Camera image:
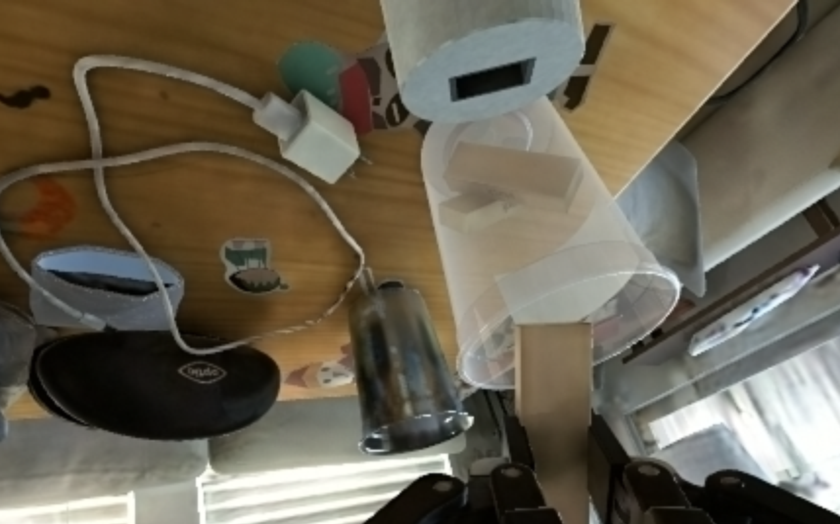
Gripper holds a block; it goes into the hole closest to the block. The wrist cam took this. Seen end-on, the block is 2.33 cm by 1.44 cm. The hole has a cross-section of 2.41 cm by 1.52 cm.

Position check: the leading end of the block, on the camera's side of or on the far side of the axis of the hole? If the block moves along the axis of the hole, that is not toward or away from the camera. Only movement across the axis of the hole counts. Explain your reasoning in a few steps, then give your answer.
Leading end at (551, 323), hole at (491, 81)
Gap along the axis ≈ 83.6 mm
Pushed straight in, it lands at (503, 52)
Its miss has a component of 24.1 px towards the camera
Scale that way ≈ 1.51 px/mm
Offset = 24.1 / 1.51 = 16.0 mm
Final answer: Camera's side
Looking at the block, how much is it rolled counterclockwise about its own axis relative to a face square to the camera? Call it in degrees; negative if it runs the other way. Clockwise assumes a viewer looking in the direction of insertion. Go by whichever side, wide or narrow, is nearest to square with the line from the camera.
-12
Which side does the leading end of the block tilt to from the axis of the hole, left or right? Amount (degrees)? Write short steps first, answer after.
Leading end at (551, 323)
50 mm back along its center line: (552, 466)
If it were straight, that would be at (576, 465)
The difference has a component of 24.2 px left
At about 2.92 px/mm, that's 24.2 / 2.92 = 8.3 mm
Its rear end leans asin(8.3 / 50) = 10° that way, so its leading end points right
Final answer: Right, 10°
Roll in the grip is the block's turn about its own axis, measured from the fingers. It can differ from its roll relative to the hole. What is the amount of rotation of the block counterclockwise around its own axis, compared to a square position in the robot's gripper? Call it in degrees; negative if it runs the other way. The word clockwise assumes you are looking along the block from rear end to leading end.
-2
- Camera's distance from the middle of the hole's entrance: 19.1 cm
